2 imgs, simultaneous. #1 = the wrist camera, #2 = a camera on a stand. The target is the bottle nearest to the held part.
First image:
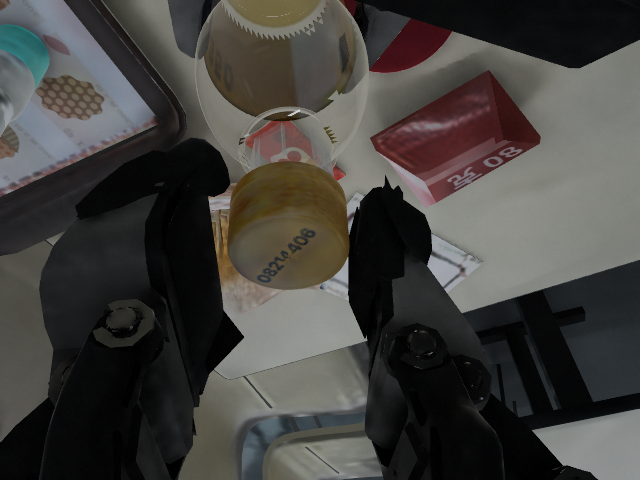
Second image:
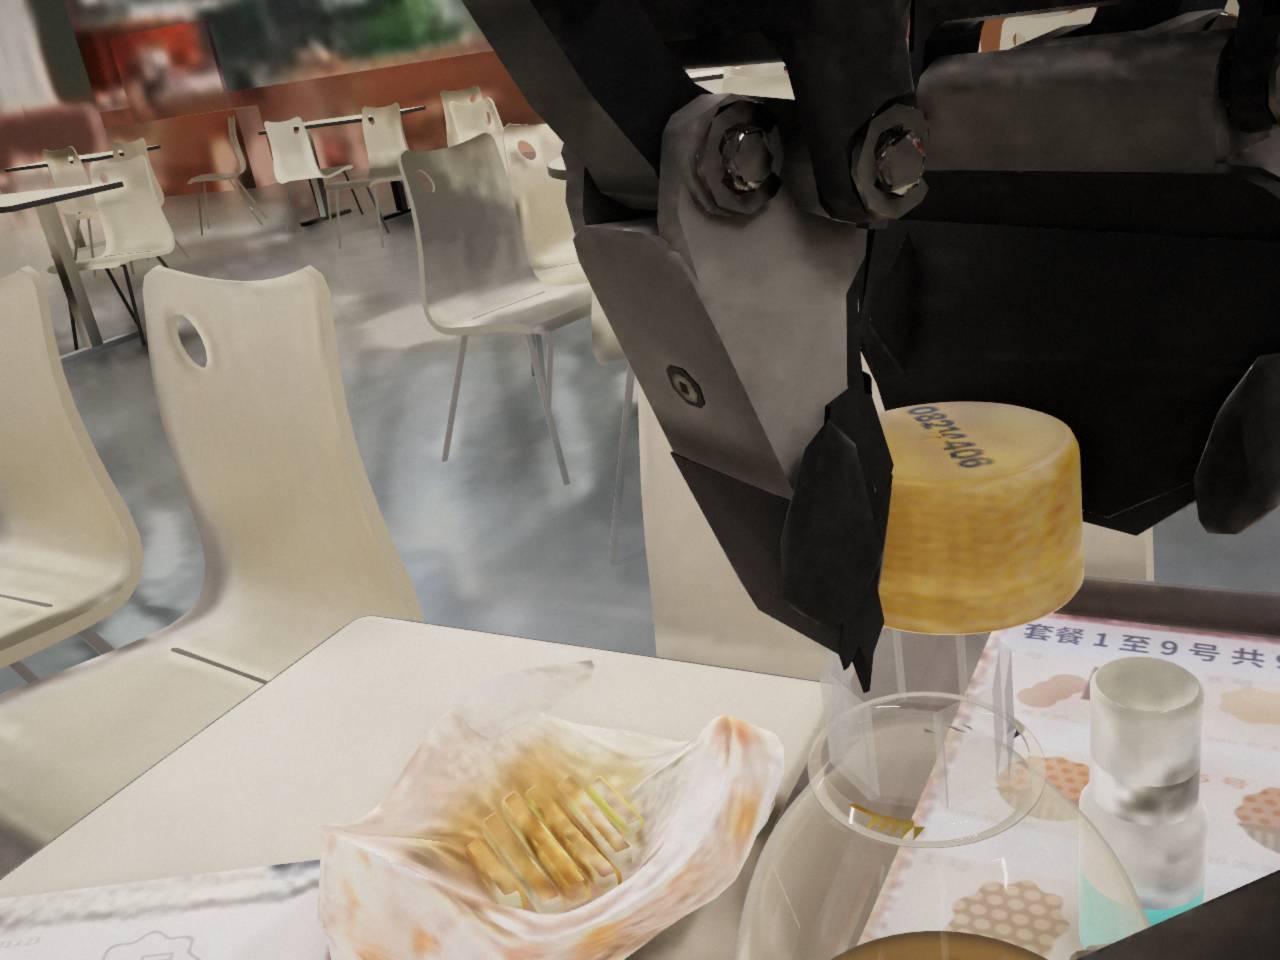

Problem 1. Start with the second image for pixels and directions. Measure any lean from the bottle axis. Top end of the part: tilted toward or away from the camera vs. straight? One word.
away

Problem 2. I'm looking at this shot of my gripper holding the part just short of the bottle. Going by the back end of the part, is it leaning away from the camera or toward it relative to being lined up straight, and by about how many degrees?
Away from the camera, 2.9°

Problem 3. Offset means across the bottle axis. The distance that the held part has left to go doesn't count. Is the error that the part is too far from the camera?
No

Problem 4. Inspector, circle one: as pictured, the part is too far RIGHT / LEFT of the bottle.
Right

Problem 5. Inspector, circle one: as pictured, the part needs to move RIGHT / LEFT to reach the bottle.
Left

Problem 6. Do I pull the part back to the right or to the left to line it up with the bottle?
left
